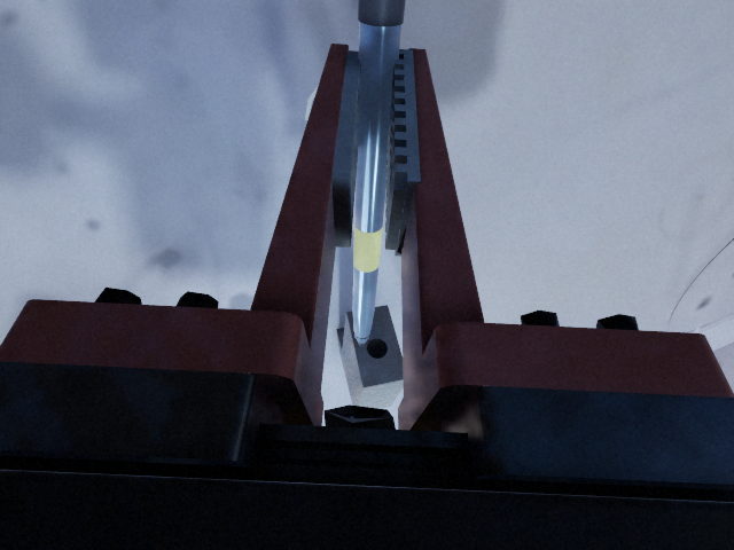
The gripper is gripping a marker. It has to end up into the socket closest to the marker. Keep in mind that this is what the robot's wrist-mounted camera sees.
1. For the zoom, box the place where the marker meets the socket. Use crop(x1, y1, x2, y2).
crop(300, 290, 420, 410)
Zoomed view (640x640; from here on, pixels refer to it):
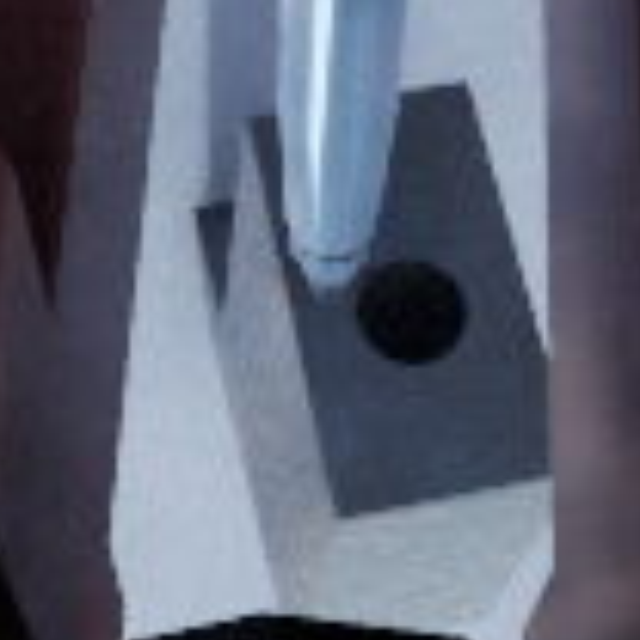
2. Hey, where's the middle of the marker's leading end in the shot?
(327, 291)
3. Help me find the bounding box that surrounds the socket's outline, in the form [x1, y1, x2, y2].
[355, 258, 467, 365]
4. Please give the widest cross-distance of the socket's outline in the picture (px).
112 px
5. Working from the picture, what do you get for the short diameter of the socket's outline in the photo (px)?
103 px
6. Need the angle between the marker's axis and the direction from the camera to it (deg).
32°
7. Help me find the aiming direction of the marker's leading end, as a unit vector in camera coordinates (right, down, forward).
[-0.04, 0.68, 0.74]
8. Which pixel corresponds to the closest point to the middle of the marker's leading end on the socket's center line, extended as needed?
(426, 265)
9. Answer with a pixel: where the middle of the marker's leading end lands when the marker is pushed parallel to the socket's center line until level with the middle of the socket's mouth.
(317, 335)
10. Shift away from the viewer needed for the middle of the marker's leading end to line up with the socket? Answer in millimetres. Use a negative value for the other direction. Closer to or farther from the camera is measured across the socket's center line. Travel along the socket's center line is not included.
5
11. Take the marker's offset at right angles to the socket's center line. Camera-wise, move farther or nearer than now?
Farther
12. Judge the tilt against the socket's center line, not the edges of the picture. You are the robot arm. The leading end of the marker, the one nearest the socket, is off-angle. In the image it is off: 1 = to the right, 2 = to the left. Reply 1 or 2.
1
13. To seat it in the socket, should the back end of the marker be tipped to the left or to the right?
right
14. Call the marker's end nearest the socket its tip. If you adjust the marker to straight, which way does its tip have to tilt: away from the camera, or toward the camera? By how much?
Away from the camera, 10 degrees
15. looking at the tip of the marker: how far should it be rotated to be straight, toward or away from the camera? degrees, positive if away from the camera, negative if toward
+10°
